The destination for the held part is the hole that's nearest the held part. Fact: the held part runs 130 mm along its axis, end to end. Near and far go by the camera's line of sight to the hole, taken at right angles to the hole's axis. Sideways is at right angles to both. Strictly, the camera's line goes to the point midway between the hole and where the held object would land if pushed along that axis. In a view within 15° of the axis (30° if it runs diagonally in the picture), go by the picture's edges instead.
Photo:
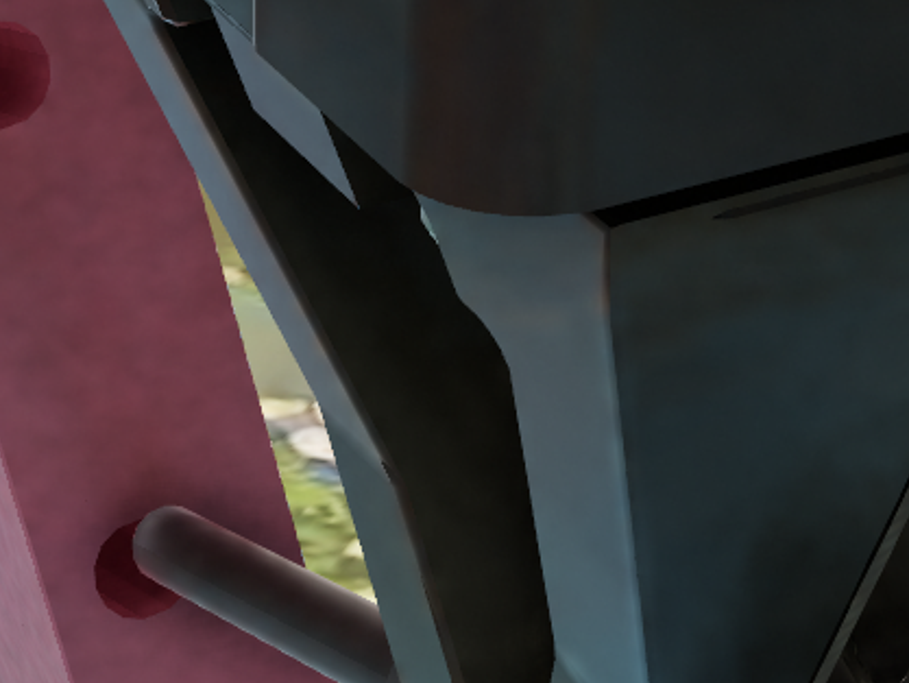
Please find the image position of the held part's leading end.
(160,539)

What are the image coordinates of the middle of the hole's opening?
(143,568)

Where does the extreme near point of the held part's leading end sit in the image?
(129,521)

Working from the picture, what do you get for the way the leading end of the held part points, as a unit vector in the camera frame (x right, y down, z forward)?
[-0.33, -0.22, 0.92]

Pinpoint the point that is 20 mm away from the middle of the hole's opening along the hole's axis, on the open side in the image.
(247,628)

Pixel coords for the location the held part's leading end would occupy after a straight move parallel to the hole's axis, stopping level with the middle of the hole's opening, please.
(151,534)

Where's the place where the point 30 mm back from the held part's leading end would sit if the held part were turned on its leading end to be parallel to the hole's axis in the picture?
(323,630)

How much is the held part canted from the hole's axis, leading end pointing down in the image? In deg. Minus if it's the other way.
0

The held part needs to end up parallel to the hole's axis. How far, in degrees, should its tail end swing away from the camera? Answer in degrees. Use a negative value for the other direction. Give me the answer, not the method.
-1

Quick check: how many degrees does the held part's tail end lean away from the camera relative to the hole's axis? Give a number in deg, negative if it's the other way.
+1
